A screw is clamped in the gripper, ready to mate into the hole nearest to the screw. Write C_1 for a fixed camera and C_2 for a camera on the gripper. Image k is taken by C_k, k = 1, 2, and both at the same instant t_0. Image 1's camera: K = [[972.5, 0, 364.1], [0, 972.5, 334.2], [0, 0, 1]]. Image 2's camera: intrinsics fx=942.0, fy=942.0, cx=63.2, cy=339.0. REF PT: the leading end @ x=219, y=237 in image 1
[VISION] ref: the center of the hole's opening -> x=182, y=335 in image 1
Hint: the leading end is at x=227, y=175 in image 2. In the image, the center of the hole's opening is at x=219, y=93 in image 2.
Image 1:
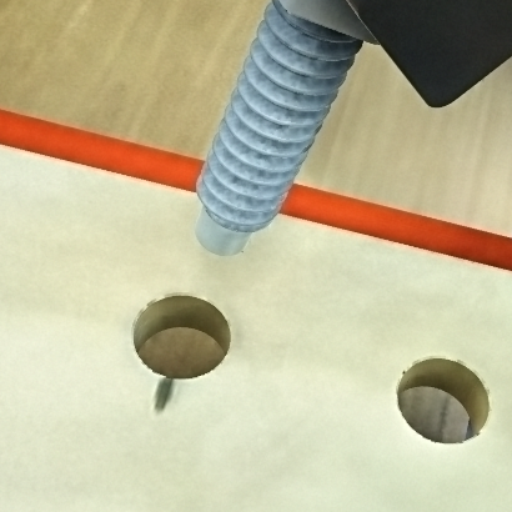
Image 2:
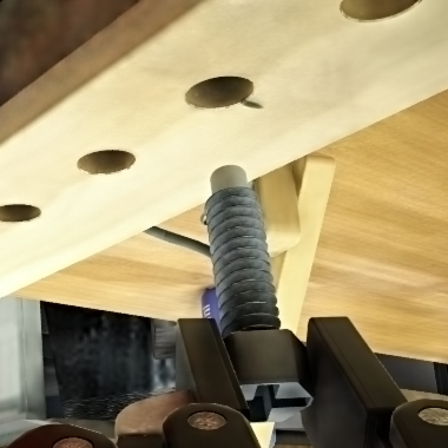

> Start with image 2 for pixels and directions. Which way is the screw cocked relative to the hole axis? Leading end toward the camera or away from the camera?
Away
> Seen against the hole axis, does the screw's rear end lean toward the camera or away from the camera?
Toward
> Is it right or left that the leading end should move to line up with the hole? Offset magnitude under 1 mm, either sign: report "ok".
ok
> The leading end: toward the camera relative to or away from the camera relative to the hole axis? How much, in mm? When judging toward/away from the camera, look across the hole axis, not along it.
Toward, 6 mm
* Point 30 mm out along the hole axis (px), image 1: x=185, y=216
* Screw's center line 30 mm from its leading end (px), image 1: x=297, y=64
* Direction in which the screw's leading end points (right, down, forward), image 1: [-0.40, 0.57, 0.72]
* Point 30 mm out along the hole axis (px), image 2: x=234, y=225
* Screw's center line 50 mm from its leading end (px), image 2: x=261, y=397
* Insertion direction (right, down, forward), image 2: [-0.06, -0.97, 0.23]
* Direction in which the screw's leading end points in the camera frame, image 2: [-0.03, -0.87, 0.49]
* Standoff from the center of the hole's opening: 21 mm
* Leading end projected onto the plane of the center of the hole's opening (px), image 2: x=217, y=81
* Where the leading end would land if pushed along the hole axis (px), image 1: x=213, y=316
